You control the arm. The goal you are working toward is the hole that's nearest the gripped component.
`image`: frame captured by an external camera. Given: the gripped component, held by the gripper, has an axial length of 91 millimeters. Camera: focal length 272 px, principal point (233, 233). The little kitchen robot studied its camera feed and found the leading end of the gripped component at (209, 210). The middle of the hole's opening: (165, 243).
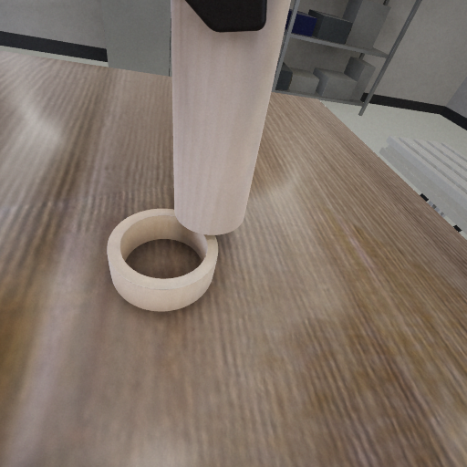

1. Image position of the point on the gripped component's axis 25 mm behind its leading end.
(215, 159)
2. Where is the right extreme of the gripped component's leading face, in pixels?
(244, 213)
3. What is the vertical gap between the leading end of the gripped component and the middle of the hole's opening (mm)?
3
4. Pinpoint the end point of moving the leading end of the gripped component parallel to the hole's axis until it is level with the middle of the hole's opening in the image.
(208, 216)
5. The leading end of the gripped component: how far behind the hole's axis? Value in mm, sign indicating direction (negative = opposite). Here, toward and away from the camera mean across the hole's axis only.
19
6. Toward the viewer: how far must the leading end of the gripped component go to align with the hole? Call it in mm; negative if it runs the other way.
19
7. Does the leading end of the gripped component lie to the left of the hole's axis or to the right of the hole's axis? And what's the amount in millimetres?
16 mm right
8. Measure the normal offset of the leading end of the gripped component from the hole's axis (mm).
25
